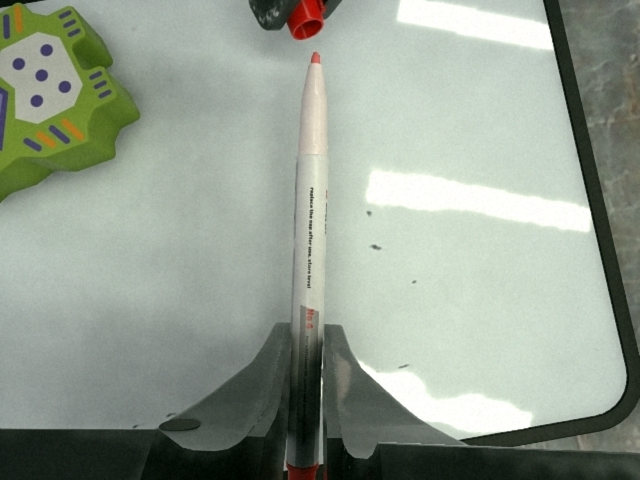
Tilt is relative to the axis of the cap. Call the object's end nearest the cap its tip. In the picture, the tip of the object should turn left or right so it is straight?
left
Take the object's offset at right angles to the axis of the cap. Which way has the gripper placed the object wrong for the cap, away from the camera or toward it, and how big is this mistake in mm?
Away from the camera, 3.9 mm.
